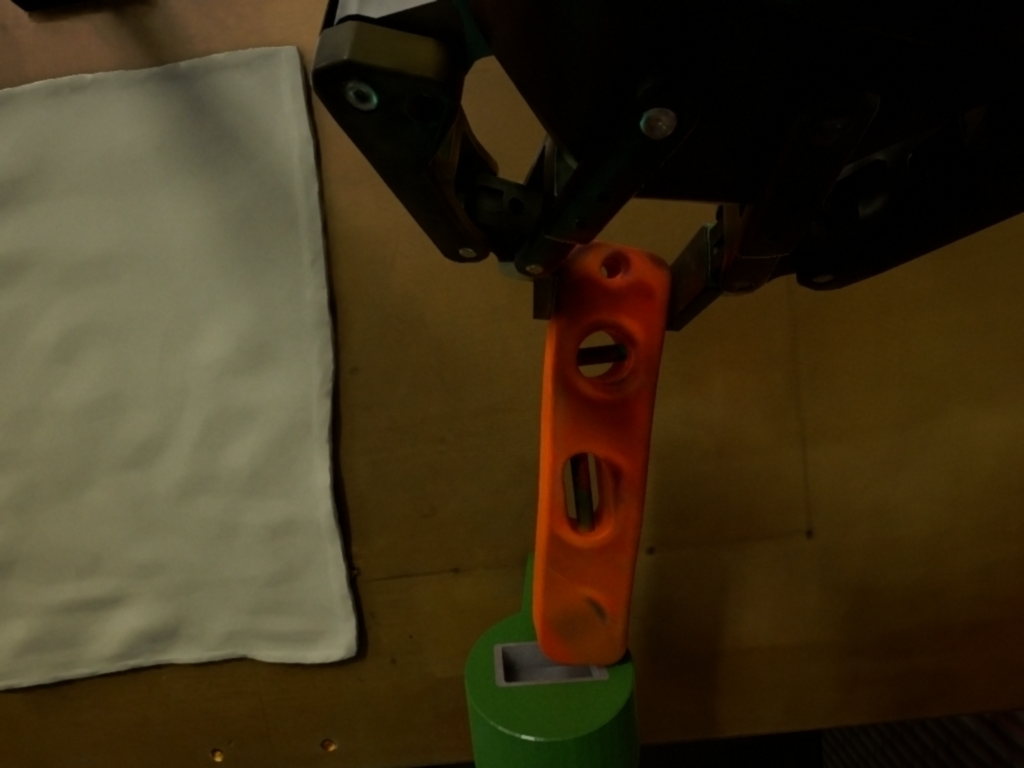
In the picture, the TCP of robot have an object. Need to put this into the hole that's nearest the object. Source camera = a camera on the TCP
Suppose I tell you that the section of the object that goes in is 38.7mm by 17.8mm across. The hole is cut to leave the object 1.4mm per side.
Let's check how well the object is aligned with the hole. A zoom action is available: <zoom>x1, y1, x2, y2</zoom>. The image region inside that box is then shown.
<zoom>390, 308, 850, 768</zoom>
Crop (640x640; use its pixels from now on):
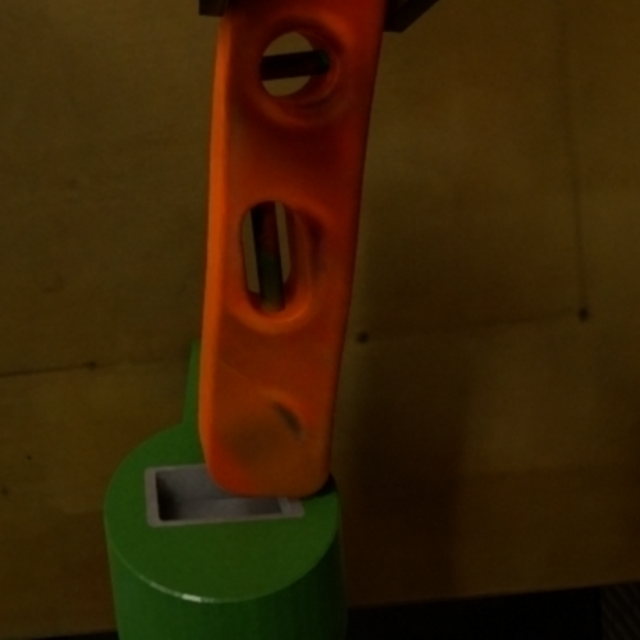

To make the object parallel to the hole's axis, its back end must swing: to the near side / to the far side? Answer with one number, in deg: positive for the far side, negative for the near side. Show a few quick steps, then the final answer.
If it were straight, the object would be seen about 51° from end-on
It's seen about 49° from end-on
Its back end leans 51 - 49 = 2° to the near side, so its leading end points to the far side
Answer: 2

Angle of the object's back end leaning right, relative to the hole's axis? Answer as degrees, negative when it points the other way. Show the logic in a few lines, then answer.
Leading end at [259, 477]
50 mm back along its center line: [271, 330]
If it were straight, that would be at [246, 327]
The difference has a component of 24.1 px right
At about 3.32 px/mm, that's 24.1 / 3.32 = 7.3 mm
Its back end leans asin(7.3 / 50) = 8° that way, so its leading end points left
Answer: 8

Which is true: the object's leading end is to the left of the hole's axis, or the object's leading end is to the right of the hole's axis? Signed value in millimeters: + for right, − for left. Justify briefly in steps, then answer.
Leading end at [259, 477], hole at [219, 490]
Gap along the axis ≈ 2.2 mm
Pushed straight in, it lands at [259, 483]
Its miss has a component of 40.6 px right
Scale that way ≈ 3.19 px/mm
Offset = 40.6 / 3.19 = 12.7 mm
Answer: 12.7

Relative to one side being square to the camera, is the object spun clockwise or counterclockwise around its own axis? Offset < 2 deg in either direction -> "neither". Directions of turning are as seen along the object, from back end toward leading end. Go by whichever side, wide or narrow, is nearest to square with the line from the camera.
Counterclockwise

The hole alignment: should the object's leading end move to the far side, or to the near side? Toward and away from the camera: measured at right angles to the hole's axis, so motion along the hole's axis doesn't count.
Near side

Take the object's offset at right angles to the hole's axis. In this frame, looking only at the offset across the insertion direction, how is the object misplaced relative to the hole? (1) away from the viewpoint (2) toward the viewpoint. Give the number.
1

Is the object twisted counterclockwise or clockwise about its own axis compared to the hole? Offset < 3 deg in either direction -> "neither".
neither
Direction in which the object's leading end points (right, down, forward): [-0.05, 0.99, 0.17]
